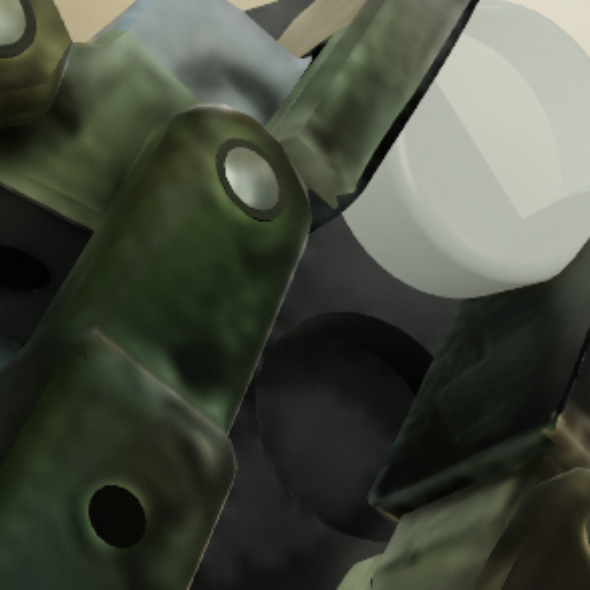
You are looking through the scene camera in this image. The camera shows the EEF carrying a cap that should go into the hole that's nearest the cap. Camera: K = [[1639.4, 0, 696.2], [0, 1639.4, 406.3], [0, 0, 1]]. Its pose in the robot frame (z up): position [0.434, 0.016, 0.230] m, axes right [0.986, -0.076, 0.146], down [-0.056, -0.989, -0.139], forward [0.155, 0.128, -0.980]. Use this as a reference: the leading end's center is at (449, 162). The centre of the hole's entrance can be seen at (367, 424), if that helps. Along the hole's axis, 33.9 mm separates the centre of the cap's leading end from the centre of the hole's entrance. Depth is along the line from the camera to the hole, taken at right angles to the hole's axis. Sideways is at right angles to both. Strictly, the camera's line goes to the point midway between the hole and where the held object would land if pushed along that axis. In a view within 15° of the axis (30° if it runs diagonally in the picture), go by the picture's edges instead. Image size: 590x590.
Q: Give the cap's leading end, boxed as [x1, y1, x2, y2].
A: [325, 26, 560, 298]
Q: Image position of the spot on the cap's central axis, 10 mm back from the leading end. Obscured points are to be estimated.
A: (510, 140)
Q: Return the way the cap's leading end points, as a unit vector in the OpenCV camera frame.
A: [-0.65, 0.08, 0.76]
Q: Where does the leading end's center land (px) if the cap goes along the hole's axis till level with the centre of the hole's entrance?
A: (276, 303)
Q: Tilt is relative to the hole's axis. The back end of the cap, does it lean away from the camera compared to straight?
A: No
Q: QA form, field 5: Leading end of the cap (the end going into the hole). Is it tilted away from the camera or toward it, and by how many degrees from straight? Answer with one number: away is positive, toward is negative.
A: 11°
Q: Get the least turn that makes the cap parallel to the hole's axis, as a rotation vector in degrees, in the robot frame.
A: [-13, 3, 8]
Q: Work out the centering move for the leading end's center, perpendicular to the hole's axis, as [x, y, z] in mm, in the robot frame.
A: [8.8, -13.2, -2.8]
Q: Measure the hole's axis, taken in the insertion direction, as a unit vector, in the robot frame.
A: [-0.55, -0.20, -0.81]
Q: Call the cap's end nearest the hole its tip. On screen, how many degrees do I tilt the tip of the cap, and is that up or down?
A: 11°, down
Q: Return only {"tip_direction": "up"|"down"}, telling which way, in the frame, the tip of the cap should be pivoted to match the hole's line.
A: {"tip_direction": "down"}
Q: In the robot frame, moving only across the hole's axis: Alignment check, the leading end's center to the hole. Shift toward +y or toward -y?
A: -y
